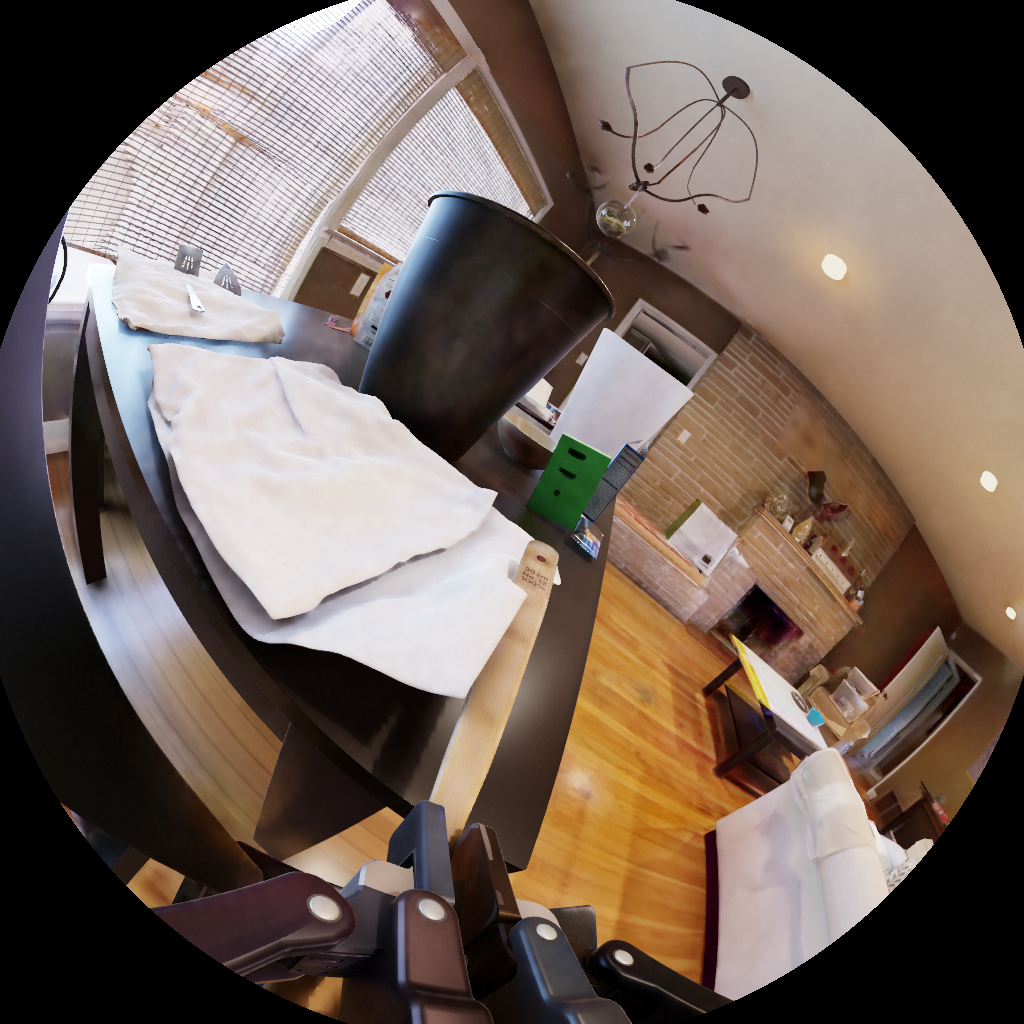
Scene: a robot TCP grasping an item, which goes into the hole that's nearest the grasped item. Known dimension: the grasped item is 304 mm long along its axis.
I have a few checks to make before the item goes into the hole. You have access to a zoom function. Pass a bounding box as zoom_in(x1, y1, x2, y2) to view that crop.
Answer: zoom_in(430, 410, 660, 640)
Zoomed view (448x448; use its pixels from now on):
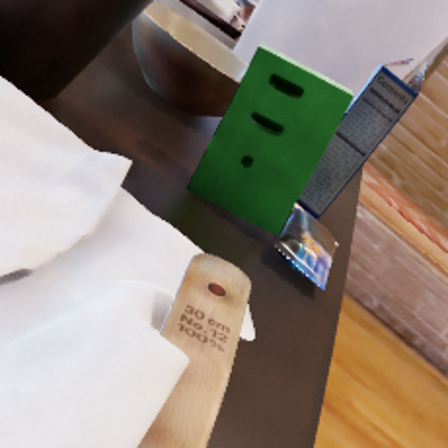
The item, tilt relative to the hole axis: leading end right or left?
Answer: Right
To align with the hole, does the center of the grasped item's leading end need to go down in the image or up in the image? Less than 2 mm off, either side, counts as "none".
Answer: Up
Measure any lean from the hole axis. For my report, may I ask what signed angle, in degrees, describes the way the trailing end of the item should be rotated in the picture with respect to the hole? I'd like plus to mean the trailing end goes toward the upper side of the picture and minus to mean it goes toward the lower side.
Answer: +6°
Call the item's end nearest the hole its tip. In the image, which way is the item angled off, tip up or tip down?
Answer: Tip up
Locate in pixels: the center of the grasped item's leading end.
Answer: x=221, y=267
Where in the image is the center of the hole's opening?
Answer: x=266, y=124
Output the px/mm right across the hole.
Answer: 1.5
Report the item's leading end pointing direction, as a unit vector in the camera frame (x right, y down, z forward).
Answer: [0.22, -0.38, 0.90]
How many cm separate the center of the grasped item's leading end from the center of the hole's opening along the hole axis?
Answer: Hard to tell when looking along the axis: roughly 21.7 to 26.6 cm. A look from the side would help.
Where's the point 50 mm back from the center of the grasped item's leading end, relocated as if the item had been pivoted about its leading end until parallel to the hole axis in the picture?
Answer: x=199, y=333
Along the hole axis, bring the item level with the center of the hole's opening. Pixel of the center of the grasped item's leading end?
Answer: x=264, y=132
